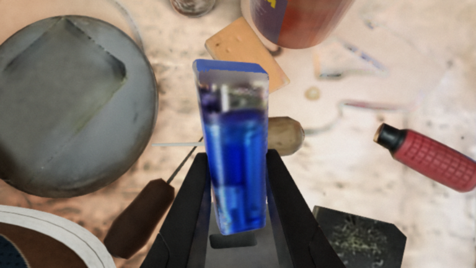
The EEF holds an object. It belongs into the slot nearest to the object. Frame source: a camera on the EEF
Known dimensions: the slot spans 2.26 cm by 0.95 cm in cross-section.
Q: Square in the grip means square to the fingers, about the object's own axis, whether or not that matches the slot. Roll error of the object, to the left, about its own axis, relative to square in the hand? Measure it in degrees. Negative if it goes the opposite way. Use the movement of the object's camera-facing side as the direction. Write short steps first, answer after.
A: Across its leading end, its midline runs from (218, 230) to (263, 221)
Square in the fingers, that would run from (218, 226) to (264, 224)
So it's rolled about 10° to the right
So: -10

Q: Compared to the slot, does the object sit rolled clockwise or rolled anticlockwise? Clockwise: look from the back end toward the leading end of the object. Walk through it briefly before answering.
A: Across its leading end, its midline runs from (218, 230) to (263, 221)
Matched to the slot, that would run from (218, 227) to (264, 224)
So it's rolled about 8° anticlockwise
So: Anticlockwise

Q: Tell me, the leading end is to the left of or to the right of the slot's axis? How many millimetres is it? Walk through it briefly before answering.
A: Leading end at (241, 225), slot at (232, 239)
Gap along the axis ≈ 8.5 mm
Pushed straight in, it lands at (242, 239)
Its miss has a component of 9.6 px to the right
Scale that way ≈ 2.13 px/mm
Offset = 9.6 / 2.13 = 4.5 mm
So: Right, 4.5 mm

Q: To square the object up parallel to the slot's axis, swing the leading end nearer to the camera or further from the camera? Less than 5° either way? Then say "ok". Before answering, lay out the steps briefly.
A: If it were straight, the object would be seen about 47° from end-on
It's seen about 35° from end-on
Its back end leans 47 - 35 = 12° nearer to the camera, so its leading end points further from the camera
So: Nearer

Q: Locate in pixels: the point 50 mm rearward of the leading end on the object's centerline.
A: (235, 142)

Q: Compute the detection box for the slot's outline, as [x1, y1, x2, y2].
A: [209, 231, 257, 248]

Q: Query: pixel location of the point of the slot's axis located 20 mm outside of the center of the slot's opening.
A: (229, 206)

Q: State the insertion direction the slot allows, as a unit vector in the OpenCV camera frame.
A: [0.07, 0.89, 0.46]

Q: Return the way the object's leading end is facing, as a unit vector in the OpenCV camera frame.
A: [0.05, 0.78, 0.63]

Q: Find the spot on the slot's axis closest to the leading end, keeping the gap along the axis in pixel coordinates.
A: (231, 226)
